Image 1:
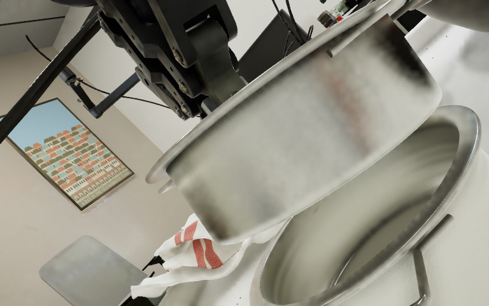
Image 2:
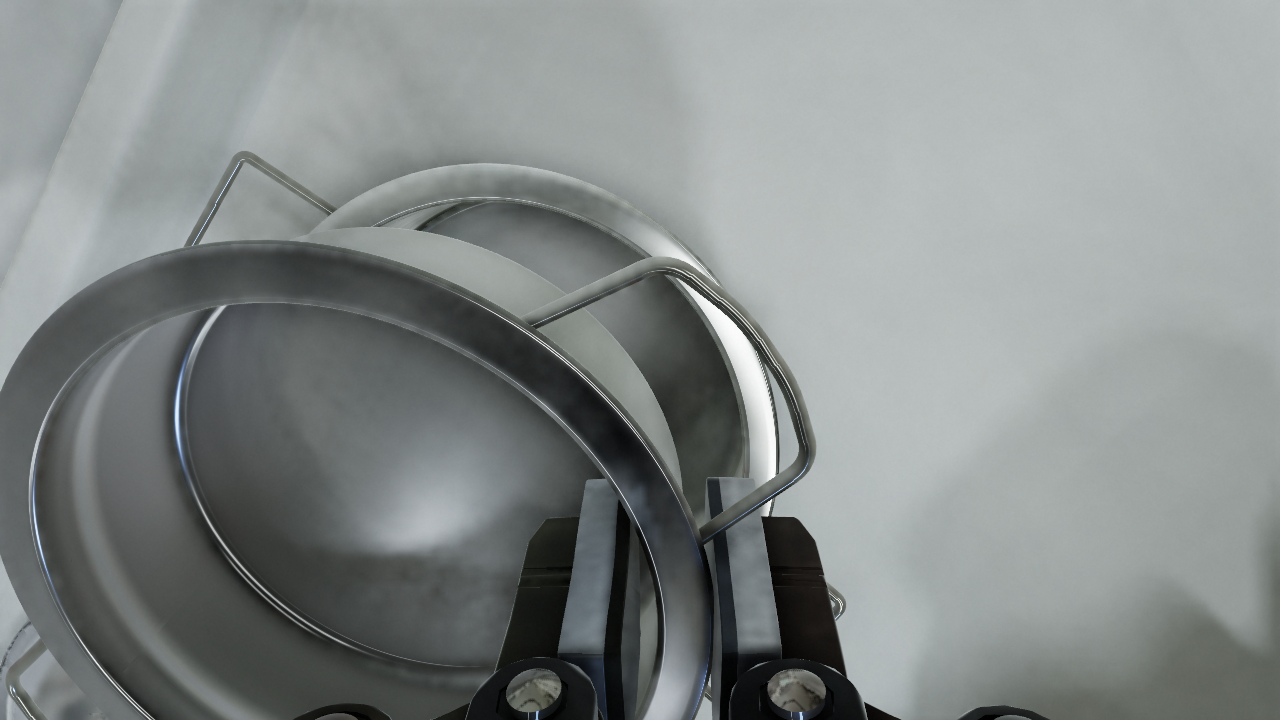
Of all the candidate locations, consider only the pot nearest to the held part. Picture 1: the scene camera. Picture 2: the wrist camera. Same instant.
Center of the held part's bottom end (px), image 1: (322, 169)
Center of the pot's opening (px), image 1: (345, 202)
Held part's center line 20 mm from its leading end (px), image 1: (288, 120)
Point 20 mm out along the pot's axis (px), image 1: (306, 163)
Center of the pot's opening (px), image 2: (497, 449)
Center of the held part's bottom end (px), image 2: (421, 477)
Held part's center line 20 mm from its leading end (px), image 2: (370, 554)
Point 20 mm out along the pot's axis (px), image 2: (458, 493)
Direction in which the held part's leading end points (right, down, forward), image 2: [0.14, -0.43, 0.89]
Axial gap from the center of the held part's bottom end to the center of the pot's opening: 15.9 mm
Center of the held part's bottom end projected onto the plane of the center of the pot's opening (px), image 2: (455, 444)
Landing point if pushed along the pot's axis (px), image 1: (355, 203)
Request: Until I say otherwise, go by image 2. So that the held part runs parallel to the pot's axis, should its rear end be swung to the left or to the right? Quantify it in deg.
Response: 0°
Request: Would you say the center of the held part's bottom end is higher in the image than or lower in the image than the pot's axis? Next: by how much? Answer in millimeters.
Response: 0.5 mm higher
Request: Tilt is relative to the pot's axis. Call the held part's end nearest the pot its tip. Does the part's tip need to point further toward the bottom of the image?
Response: Yes
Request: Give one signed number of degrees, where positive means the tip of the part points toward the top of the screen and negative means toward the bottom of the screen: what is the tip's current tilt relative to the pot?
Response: 11
